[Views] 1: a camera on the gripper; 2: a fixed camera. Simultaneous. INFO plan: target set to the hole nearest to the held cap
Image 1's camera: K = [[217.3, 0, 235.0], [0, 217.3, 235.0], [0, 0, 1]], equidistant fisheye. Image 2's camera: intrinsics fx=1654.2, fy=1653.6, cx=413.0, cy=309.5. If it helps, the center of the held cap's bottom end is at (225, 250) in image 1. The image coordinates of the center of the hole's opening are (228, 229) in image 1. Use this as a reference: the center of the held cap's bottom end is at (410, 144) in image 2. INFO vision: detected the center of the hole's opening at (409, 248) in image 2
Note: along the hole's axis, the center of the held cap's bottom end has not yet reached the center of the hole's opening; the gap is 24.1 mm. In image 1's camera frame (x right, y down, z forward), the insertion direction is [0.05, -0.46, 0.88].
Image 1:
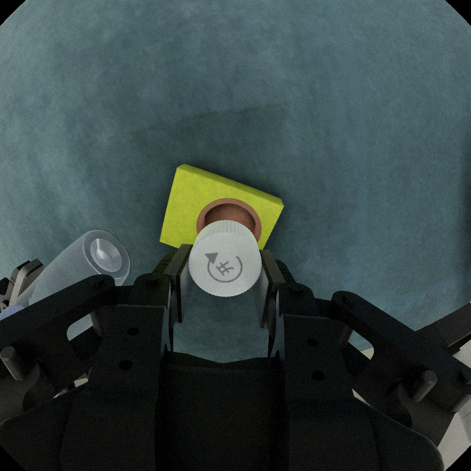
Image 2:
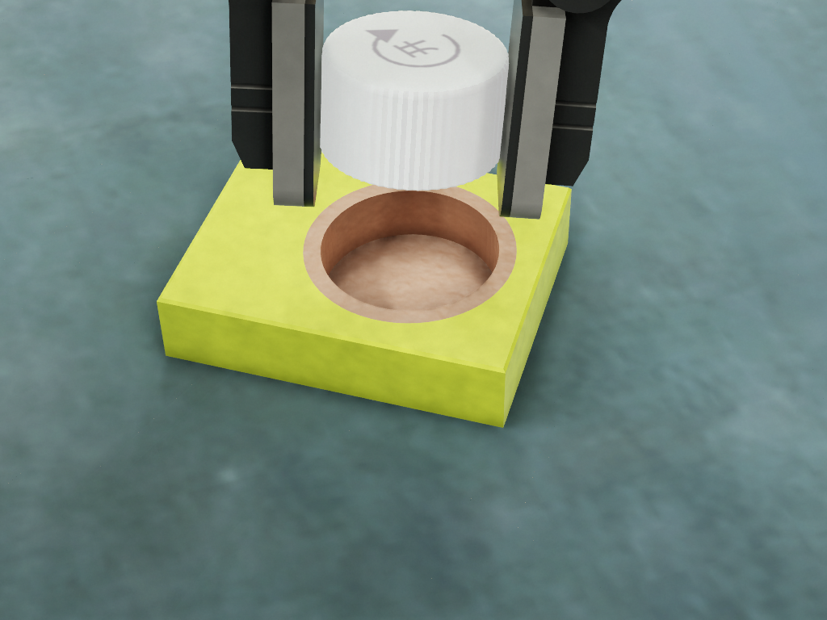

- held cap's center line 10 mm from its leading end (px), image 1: (225, 259)
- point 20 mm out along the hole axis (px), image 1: (225, 246)
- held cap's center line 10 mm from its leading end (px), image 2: (413, 93)
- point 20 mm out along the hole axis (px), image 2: (408, 163)
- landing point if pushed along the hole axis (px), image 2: (412, 248)
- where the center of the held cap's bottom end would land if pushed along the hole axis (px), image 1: (229, 229)
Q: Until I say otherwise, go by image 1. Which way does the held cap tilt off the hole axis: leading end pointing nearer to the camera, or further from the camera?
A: further
